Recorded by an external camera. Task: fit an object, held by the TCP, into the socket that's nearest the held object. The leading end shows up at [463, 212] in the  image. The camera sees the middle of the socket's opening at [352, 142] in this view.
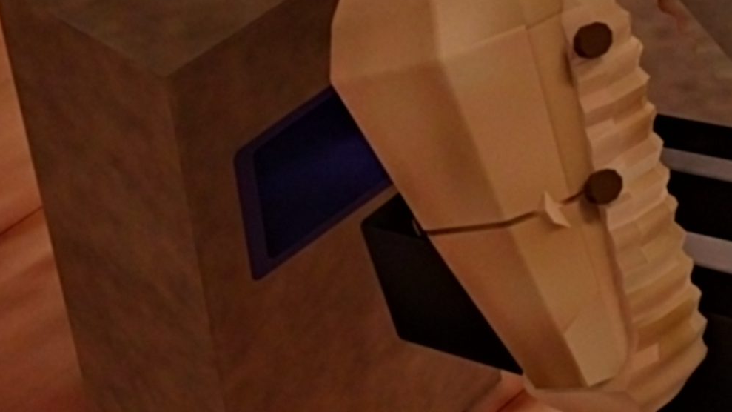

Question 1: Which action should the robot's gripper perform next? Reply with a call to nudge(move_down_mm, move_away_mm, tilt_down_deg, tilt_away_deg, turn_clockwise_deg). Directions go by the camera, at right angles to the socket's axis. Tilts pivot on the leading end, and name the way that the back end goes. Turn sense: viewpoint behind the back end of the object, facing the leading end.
nudge(-1.6, -1.2, 11, 11, 1)
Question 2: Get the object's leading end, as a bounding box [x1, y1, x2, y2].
[354, 87, 564, 341]
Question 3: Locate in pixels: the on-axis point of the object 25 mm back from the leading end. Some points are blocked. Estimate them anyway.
[550, 233]
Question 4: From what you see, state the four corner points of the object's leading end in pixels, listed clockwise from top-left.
[354, 222], [529, 87], [564, 203], [396, 341]
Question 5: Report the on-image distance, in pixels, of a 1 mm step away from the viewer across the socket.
2.7
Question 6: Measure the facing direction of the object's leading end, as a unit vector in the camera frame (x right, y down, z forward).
[-0.67, -0.16, 0.72]
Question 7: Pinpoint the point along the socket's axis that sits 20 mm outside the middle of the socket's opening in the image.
[418, 179]
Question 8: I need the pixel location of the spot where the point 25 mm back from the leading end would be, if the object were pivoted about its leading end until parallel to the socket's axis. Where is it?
[553, 261]
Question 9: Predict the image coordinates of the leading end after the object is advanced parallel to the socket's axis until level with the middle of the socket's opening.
[352, 150]
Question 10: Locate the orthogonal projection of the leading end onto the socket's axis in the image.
[464, 204]
